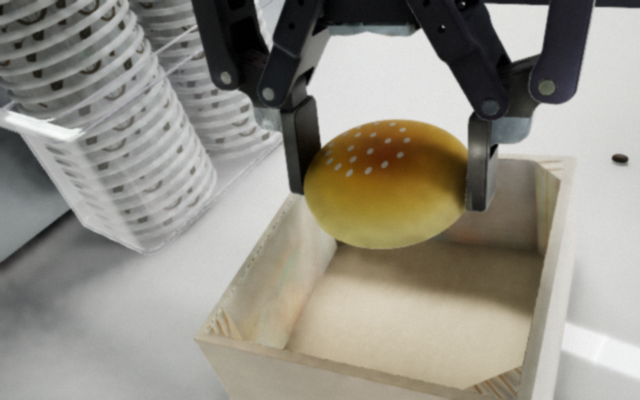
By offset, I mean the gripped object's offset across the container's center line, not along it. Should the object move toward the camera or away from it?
toward
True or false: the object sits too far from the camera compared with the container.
True
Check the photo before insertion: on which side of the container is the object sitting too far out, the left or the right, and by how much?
The right, 4 mm
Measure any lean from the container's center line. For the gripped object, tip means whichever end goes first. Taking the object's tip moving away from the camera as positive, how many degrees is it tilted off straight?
4°
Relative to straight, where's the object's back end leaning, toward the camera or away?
It's leaning toward the camera.
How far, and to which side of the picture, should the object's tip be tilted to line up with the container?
3° to the right
